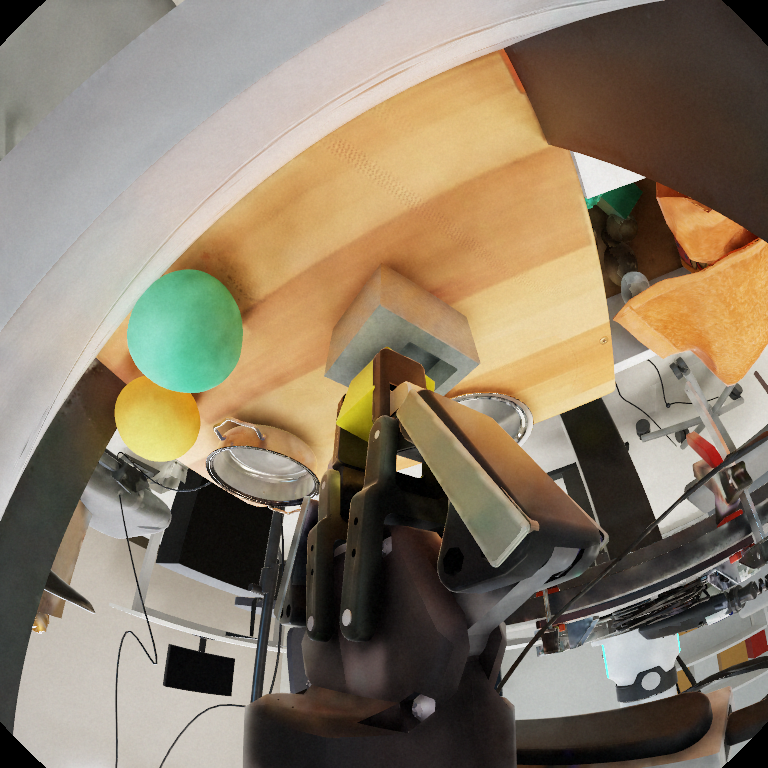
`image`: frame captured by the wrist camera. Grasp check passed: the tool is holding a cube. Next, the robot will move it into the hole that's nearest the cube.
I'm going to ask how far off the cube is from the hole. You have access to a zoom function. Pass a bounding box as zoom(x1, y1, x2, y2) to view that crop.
zoom(300, 260, 530, 490)
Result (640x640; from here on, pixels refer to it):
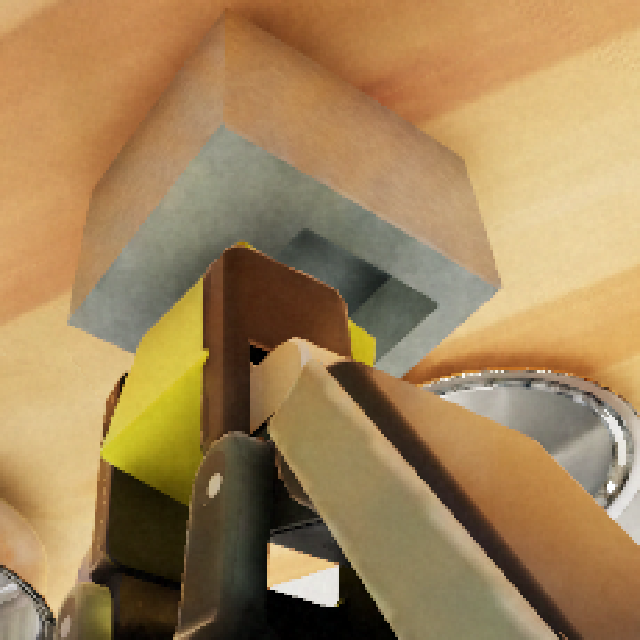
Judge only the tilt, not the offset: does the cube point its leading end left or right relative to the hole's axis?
Right
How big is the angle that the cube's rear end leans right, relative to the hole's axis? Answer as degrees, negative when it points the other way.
-9
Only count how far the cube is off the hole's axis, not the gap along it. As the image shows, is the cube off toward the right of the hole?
No
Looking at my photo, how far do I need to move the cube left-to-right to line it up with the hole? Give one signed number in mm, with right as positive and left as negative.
+11 mm
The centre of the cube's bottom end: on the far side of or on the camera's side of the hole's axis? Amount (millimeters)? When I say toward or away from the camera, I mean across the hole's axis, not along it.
5 mm to the camera's side
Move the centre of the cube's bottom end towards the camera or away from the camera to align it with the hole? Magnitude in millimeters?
5 mm away
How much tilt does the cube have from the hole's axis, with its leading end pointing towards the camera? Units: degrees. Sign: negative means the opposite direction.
-6
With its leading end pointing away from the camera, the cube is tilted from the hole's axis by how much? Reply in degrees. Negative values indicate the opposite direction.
6
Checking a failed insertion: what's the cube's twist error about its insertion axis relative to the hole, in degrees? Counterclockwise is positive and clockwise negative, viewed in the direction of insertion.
-3°
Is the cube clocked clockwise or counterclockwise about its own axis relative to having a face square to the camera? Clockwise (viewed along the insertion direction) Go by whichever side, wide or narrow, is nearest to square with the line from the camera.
Clockwise
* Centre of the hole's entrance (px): (321, 320)
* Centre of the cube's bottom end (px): (256, 337)
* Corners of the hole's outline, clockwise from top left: (303, 226), (441, 304), (335, 399), (202, 336)
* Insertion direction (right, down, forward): [0.00, -0.71, 0.71]
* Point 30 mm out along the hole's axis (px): (332, 452)
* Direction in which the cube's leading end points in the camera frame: [0.16, -0.63, 0.76]
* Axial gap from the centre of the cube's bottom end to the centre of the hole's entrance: 8 mm
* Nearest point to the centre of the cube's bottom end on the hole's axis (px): (323, 353)
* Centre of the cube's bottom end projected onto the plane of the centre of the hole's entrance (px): (256, 305)
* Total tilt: 10 deg
